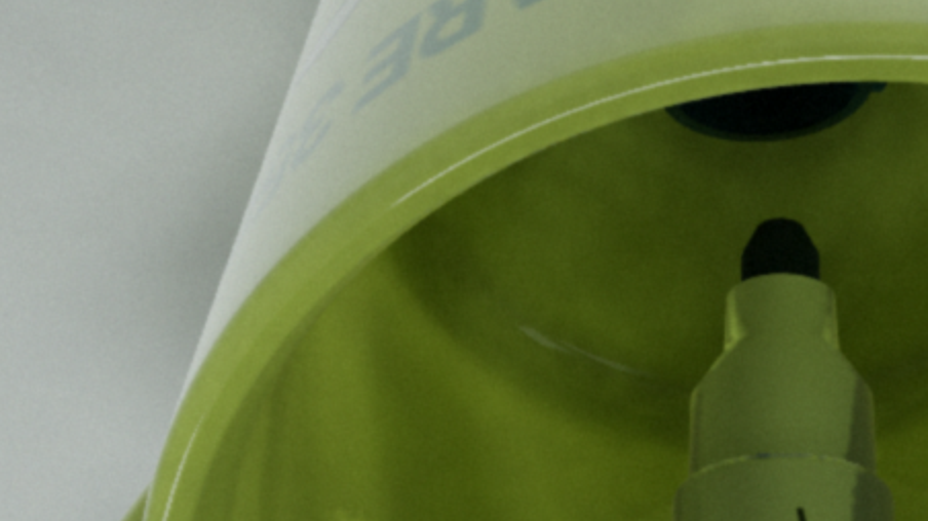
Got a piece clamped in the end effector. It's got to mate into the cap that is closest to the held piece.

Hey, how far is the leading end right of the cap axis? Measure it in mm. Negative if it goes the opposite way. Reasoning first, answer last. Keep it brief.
Leading end at (779, 222), cap at (766, 88)
Gap along the axis ≈ 10.6 mm
Pushed straight in, it lands at (770, 108)
Its miss has a component of 2.4 px right
Scale that way ≈ 12.04 px/mm
Offset = 2.4 / 12.04 = 0.2 mm
Final answer: 0.2

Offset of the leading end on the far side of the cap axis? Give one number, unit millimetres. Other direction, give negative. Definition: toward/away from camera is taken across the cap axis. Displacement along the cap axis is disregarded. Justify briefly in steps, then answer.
Leading end at (779, 222), cap at (766, 88)
Gap along the axis ≈ 10.6 mm
Pushed straight in, it lands at (770, 108)
Its miss has a component of 21.1 px away from the camera
Scale that way ≈ 6.25 px/mm
Offset = 21.1 / 6.25 = 3.4 mm
Final answer: 3.4

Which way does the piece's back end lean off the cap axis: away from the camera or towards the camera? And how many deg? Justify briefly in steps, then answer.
Leading end at (779, 222)
20 mm back along its center line: (782, 443)
If it were straight, that would be at (798, 448)
The difference has a component of 5.7 px towards the camera
At about 4.57 px/mm, that's 5.7 / 4.57 = 1.2 mm
Its back end leans asin(1.2 / 20) = 3° that way, so its leading end points away from the camera
Final answer: 3° towards

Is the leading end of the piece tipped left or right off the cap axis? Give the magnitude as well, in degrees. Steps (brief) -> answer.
Leading end at (779, 222)
20 mm back along its center line: (782, 443)
If it were straight, that would be at (798, 448)
The difference has a component of 15.3 px left
At about 12.72 px/mm, that's 15.3 / 12.72 = 1.2 mm
Its back end leans asin(1.2 / 20) = 3° that way, so its leading end points right
Final answer: 3° right

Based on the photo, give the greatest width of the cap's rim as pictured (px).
184

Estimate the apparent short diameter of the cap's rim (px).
96

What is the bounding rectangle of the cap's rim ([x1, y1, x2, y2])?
[674, 37, 857, 134]

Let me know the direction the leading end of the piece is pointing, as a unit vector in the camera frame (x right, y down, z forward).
[-0.02, -0.92, 0.39]

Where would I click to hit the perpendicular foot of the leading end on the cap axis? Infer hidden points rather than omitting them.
(775, 203)
